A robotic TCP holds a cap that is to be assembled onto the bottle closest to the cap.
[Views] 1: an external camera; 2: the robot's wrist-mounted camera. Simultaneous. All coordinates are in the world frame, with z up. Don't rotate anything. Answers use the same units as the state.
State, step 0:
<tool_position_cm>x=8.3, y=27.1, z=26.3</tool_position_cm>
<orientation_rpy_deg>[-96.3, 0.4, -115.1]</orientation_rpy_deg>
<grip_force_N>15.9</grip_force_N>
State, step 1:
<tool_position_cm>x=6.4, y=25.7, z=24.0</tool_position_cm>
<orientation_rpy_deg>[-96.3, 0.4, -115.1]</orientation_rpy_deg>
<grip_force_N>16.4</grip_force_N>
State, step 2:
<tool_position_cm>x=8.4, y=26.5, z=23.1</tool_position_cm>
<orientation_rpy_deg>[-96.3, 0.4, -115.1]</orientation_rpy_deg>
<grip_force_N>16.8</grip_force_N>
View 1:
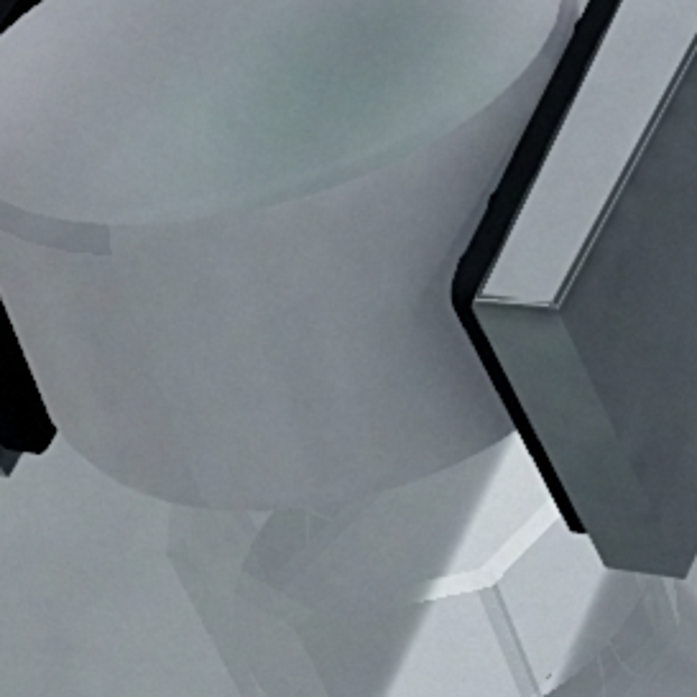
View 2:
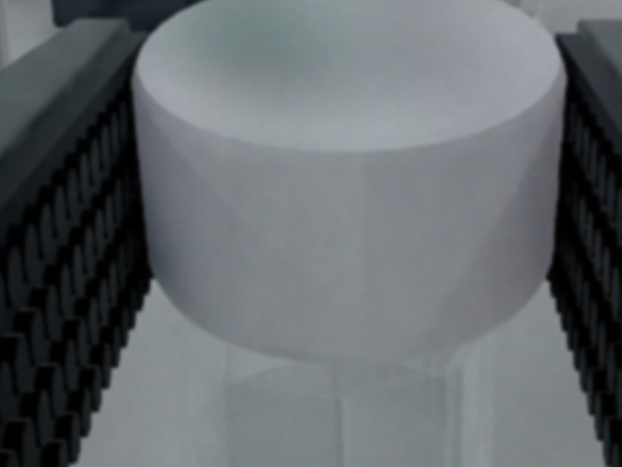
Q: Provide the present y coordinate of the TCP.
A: 26.5
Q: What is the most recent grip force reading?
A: 16.8 N
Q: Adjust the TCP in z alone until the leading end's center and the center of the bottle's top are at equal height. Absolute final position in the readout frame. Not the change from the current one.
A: x=8.4, y=26.5, z=22.5
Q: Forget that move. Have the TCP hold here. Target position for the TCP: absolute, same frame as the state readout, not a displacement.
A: x=8.4, y=26.5, z=23.1
